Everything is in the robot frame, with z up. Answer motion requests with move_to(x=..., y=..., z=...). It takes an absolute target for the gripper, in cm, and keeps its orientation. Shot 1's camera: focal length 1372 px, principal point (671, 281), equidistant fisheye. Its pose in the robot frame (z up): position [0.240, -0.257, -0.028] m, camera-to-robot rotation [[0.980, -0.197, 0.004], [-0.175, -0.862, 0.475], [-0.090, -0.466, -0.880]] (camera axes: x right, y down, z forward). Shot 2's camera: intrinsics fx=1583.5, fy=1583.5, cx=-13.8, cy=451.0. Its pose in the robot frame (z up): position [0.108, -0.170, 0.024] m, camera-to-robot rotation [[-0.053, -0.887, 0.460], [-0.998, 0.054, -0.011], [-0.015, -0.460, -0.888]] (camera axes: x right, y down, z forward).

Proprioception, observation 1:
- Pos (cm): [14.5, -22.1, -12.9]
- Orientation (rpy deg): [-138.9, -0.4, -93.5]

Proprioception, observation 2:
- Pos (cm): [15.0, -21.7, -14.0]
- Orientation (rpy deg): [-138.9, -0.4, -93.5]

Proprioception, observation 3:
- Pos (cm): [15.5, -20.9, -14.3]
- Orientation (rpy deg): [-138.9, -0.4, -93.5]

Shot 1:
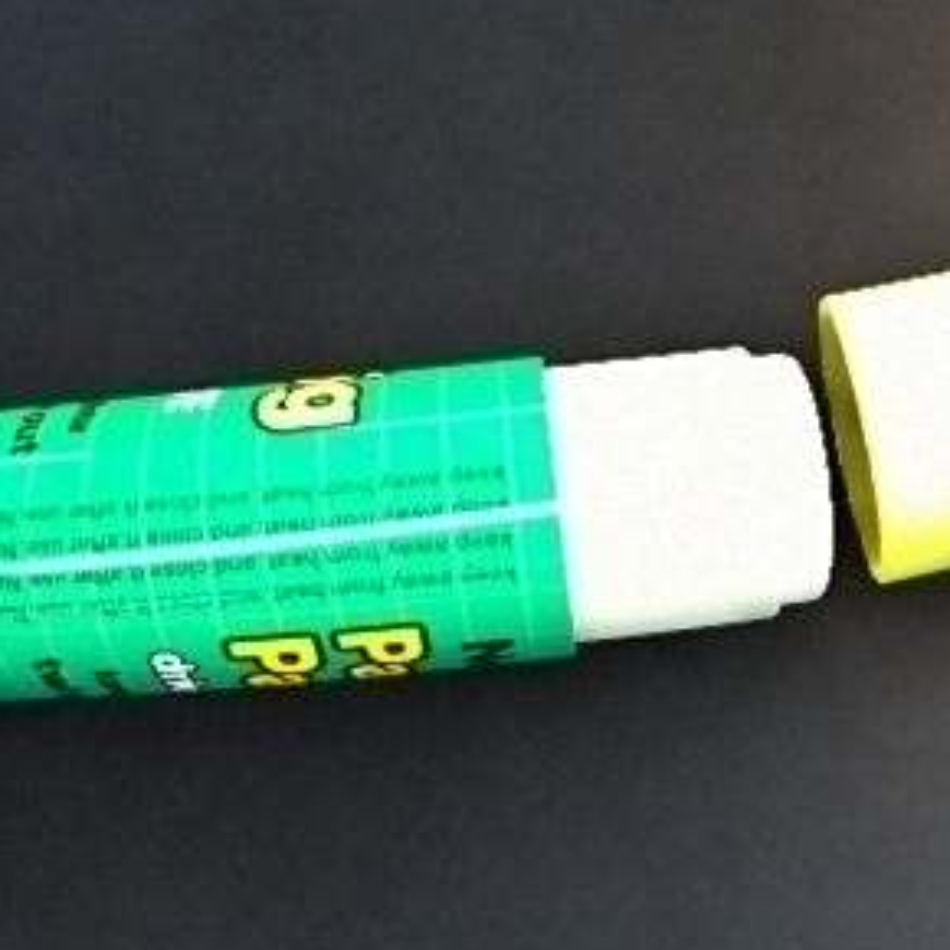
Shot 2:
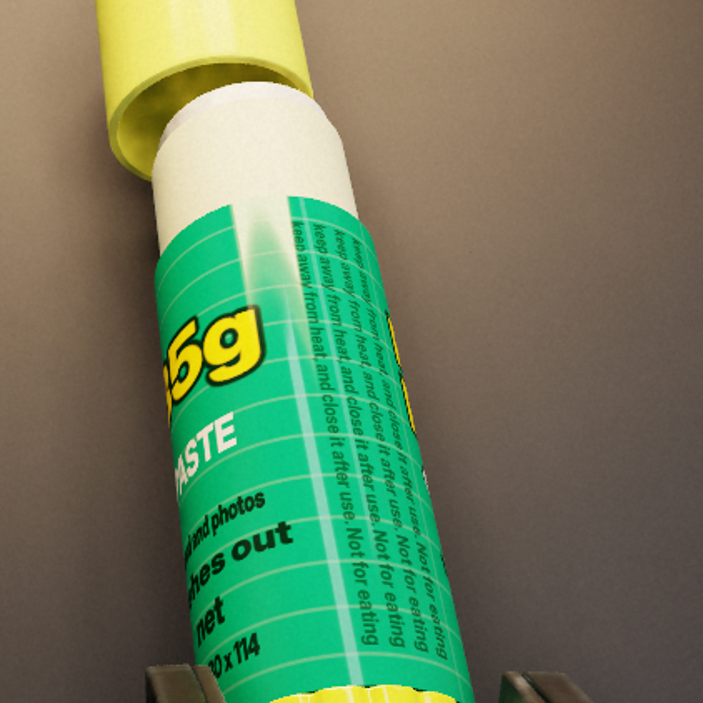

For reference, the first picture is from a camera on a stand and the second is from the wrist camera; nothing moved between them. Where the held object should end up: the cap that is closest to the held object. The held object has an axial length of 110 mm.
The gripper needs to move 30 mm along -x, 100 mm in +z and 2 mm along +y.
move_to(x=12.5, y=-20.7, z=-4.3)

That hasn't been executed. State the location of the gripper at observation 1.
[14.5, -22.1, -12.9]

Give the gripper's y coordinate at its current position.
-20.9
